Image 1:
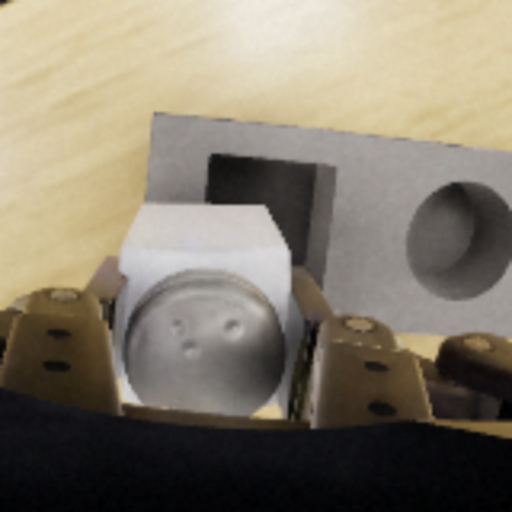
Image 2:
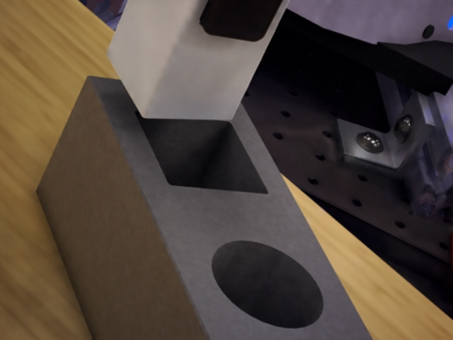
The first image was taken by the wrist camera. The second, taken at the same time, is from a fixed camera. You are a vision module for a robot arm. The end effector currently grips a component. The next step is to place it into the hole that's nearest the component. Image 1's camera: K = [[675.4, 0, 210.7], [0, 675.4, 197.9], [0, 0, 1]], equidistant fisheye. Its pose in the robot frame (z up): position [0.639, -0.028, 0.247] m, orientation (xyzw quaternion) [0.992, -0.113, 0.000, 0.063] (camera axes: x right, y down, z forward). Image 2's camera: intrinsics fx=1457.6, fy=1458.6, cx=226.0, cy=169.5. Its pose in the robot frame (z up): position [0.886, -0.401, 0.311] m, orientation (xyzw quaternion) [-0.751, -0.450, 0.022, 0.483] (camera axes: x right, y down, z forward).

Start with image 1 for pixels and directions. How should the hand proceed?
Swing the component's rear end 2.3° up in the image, pivoting on its leading end. Turn it 4.6° clockwise, as seen from its rear end. Move the component 18.8 mm right and 9.4 mm up in the image. Then slide it straight in.

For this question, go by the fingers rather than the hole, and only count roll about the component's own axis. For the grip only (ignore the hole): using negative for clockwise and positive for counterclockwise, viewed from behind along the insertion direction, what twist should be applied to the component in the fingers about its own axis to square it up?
-6.2°
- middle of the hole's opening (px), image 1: x=267, y=224
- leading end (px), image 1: x=203, y=265
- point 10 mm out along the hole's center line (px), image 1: x=270, y=230
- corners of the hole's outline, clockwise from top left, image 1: x=209, y=152, x=337, y=165, x=322, y=293, x=196, y=282
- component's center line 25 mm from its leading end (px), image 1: x=203, y=292
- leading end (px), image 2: x=168, y=87
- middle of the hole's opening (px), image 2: x=201, y=152
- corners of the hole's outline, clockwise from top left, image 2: x=133, y=110, x=230, y=121, x=269, y=194, x=169, y=185
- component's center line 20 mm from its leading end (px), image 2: x=189, y=39
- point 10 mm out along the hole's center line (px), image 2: x=213, y=129
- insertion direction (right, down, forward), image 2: [-0.40, 0.75, 0.53]
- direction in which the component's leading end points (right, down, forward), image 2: [-0.37, 0.75, 0.56]
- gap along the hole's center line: 11.7 mm
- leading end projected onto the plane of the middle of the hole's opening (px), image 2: x=155, y=114
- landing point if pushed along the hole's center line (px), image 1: x=202, y=256

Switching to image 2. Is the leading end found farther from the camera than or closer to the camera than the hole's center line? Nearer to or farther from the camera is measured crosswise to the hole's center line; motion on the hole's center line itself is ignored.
farther

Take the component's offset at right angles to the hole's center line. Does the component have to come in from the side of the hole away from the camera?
Yes
